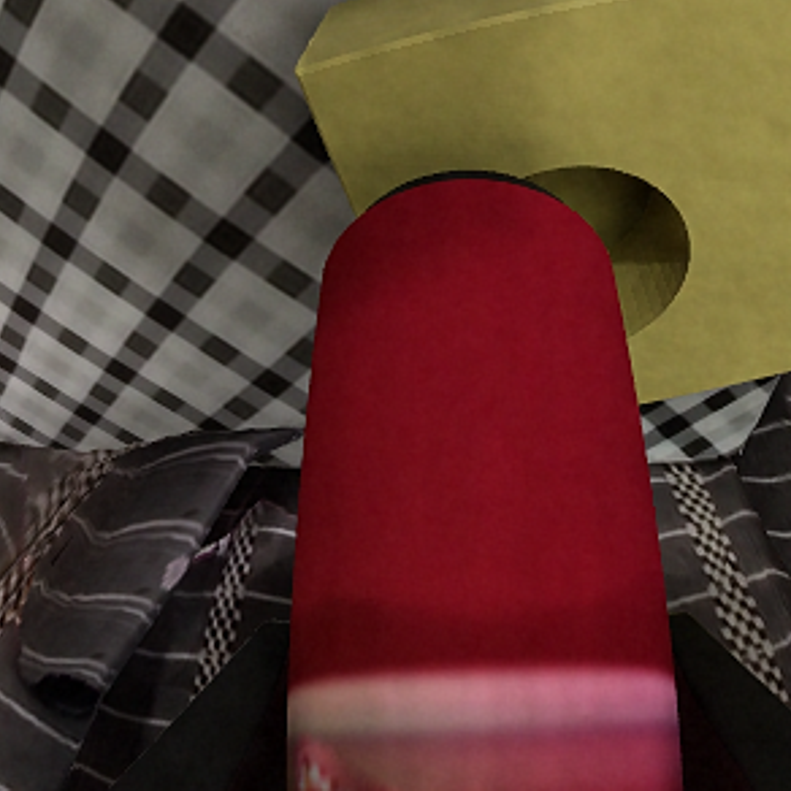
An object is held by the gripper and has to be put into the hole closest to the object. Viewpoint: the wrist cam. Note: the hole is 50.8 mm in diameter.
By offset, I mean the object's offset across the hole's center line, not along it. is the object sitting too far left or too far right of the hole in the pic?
too far left
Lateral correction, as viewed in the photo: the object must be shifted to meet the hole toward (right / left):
Right
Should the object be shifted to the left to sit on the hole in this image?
No
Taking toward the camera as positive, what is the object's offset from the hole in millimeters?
13 mm
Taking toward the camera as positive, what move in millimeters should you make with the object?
-13 mm
